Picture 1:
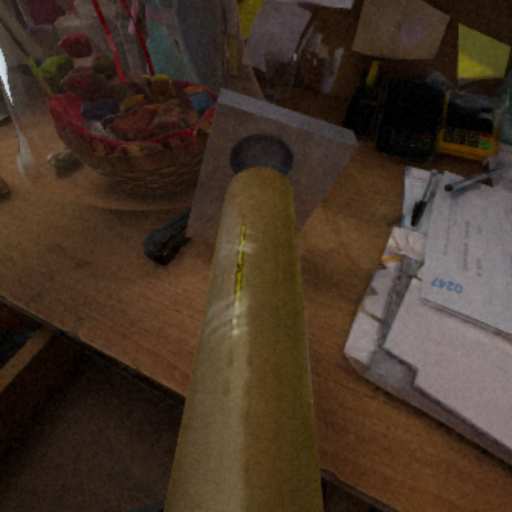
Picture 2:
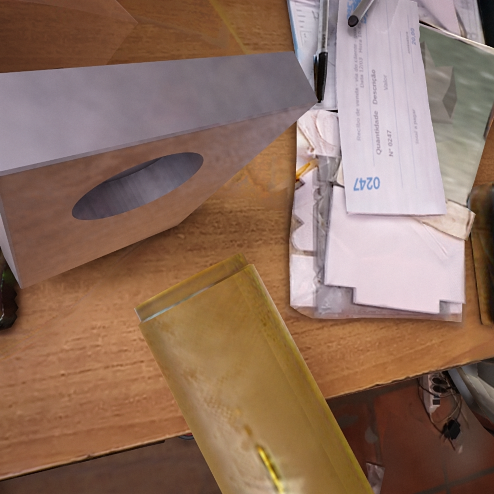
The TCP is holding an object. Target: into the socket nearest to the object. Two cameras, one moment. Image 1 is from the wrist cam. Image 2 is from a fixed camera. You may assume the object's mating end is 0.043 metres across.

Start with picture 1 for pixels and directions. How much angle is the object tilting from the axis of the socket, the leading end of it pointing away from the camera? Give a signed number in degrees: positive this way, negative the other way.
4
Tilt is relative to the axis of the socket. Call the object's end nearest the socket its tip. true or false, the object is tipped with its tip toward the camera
false
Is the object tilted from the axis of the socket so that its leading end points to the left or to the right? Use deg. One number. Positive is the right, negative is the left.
1
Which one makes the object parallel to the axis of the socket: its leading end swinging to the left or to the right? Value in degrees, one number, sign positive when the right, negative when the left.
-1
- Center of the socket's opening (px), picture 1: (261, 161)
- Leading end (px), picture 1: (260, 192)
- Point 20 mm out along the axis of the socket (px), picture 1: (260, 178)
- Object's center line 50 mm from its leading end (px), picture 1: (257, 253)
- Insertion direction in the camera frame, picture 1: [0.03, -0.70, 0.72]
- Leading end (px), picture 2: (190, 279)
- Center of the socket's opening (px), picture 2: (142, 188)
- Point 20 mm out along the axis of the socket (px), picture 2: (169, 240)
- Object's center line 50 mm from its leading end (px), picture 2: (259, 412)
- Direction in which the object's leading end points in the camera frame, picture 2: [-0.47, -0.88, 0.05]
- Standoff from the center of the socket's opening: 35.2 mm
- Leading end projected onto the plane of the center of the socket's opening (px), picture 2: (142, 187)
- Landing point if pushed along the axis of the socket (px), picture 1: (261, 160)
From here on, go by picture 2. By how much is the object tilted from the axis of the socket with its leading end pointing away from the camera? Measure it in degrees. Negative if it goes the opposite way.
4
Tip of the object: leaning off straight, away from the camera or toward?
Away
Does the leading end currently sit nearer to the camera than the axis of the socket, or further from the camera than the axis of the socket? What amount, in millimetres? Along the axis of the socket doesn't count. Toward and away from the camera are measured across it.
Nearer, 0.8 mm
